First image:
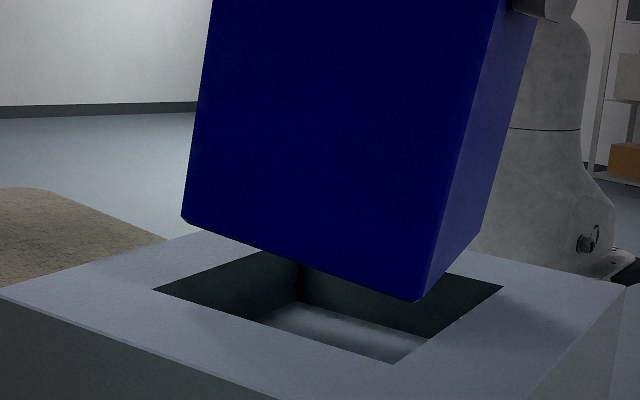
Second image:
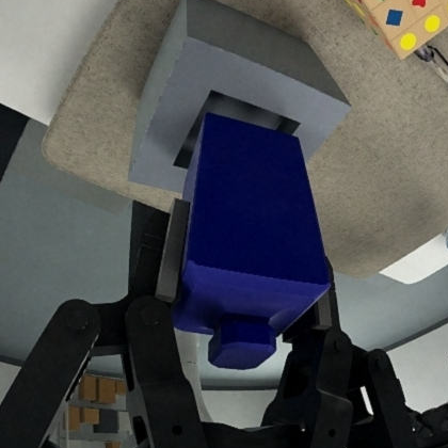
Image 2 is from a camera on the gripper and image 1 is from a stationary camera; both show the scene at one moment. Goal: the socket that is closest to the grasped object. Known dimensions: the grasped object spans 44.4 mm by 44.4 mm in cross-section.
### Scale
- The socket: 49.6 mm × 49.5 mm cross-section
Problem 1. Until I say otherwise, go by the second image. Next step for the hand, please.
Swing the grasped object's back end 7° to the right and 6° away from the viewer, pivoting on its leading end. Roll it 9° clockwise, as seen from its back end. Then slide it straight in.
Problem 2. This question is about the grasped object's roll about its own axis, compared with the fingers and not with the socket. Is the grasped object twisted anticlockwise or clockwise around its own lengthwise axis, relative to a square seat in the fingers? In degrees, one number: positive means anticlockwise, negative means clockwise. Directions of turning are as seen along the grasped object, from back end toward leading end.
6
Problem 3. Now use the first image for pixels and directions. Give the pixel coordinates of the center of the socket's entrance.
(336, 288)
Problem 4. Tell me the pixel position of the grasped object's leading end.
(340, 228)
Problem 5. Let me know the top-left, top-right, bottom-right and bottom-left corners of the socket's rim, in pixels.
(149, 289), (299, 237), (505, 286), (393, 365)
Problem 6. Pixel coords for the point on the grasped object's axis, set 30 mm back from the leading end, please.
(374, 71)
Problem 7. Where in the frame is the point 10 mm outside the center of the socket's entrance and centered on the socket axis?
(340, 237)
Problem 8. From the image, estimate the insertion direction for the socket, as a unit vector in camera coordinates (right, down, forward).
[-0.07, 0.97, 0.22]
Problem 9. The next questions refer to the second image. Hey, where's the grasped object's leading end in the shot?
(238, 160)
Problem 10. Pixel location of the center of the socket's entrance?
(235, 143)
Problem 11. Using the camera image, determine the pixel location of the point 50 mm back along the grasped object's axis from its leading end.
(239, 243)
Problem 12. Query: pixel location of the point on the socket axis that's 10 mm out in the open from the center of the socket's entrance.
(237, 157)
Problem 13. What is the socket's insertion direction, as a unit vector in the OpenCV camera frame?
[-0.14, -0.74, 0.65]
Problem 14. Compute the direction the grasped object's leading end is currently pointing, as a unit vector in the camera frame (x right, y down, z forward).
[-0.01, -0.69, 0.73]
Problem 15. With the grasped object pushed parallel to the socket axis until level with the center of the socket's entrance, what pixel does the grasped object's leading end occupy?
(235, 144)
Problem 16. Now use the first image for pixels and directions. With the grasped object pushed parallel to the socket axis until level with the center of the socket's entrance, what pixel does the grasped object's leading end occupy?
(335, 287)
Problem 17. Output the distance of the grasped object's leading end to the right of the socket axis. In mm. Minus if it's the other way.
-0.2
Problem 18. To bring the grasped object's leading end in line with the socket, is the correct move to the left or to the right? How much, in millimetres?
Right, 0.2 mm
